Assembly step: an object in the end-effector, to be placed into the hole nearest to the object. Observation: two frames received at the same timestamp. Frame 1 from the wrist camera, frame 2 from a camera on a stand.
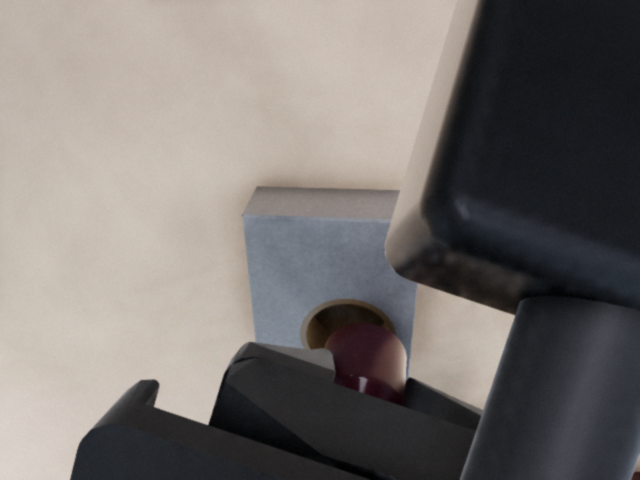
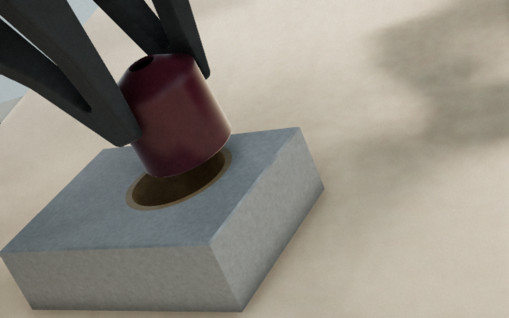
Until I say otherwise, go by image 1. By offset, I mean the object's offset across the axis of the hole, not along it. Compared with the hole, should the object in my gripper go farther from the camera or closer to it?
It should go closer to the camera.
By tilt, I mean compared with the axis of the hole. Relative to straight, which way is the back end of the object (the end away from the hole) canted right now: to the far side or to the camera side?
Camera side
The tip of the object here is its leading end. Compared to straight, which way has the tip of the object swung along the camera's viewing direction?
Away from the camera
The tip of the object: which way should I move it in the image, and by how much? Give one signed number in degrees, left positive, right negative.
3.7°
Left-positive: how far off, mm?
-7 mm
